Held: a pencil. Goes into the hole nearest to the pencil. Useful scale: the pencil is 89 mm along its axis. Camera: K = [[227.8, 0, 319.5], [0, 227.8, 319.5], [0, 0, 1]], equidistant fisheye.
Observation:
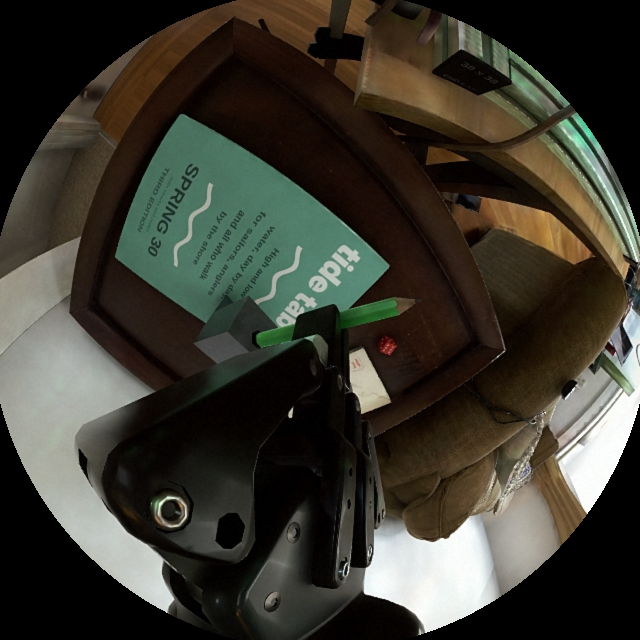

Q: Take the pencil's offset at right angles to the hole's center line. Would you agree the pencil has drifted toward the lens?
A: Yes

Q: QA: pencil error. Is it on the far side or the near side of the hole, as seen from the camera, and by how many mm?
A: Near side, 10.9 mm

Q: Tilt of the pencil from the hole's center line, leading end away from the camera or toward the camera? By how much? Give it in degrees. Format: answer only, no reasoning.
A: Toward, 9.2 degrees

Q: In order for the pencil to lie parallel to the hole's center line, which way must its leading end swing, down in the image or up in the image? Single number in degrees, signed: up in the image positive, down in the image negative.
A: 0.0
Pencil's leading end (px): (260, 340)
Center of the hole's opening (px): (258, 339)
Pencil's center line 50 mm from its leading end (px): (341, 319)
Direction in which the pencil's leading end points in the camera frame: [-0.90, 0.23, 0.36]
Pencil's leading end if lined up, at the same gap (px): (272, 335)
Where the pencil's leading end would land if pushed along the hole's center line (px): (246, 343)
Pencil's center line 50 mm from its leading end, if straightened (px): (335, 321)
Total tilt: 9.2 degrees
